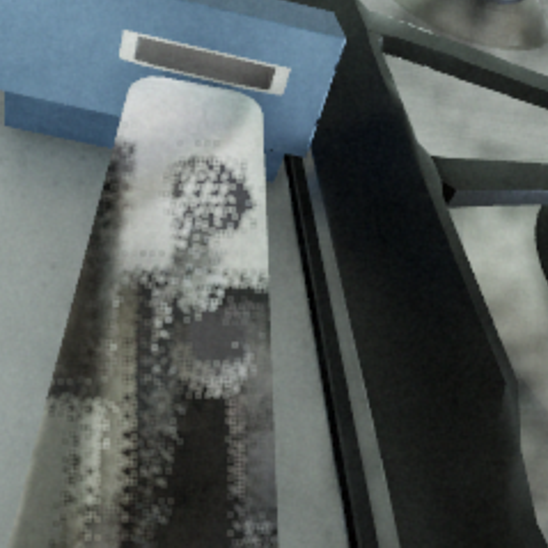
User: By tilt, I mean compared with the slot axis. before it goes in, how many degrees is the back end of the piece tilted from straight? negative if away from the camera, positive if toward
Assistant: -14.6°

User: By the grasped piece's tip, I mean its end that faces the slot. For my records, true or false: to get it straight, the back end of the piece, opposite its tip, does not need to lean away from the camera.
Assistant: True

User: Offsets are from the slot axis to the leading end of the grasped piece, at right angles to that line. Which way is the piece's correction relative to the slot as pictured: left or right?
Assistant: Right

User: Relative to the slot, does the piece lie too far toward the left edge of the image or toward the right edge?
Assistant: It lies too far toward the left edge.

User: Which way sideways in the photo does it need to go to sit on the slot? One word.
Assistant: right
